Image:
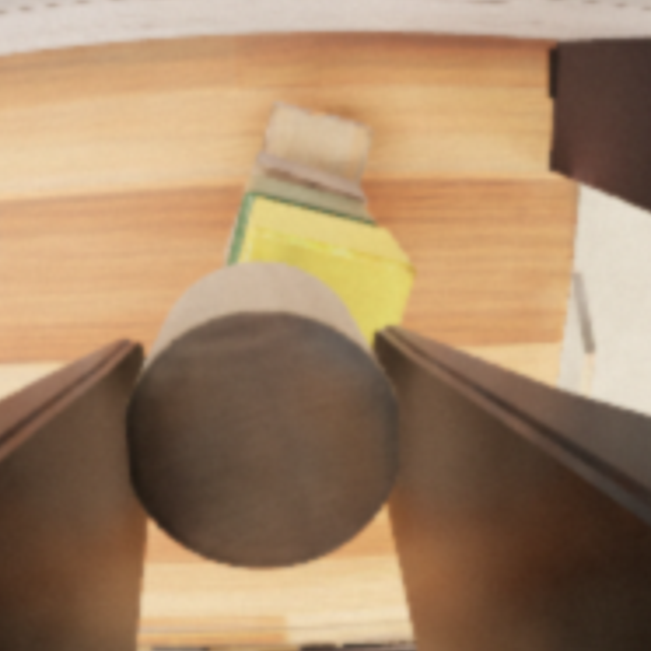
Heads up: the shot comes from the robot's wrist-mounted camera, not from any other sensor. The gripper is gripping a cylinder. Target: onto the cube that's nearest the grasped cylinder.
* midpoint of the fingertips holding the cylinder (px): (250, 361)
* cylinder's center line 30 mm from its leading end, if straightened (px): (257, 478)
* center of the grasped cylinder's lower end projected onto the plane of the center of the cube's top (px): (260, 308)
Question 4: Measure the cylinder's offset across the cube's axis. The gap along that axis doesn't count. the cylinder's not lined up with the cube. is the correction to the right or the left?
to the right
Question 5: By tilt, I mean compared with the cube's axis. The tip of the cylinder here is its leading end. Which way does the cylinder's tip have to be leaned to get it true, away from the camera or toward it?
Toward
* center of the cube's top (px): (313, 328)
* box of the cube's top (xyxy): [212, 225, 419, 420]
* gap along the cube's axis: 23.6 mm
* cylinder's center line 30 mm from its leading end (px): (263, 450)
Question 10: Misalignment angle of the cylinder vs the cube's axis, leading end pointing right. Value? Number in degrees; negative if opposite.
-2
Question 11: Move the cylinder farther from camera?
Yes
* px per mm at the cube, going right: 5.9
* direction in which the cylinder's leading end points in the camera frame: [-0.04, -0.26, 0.96]
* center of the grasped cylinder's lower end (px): (259, 362)
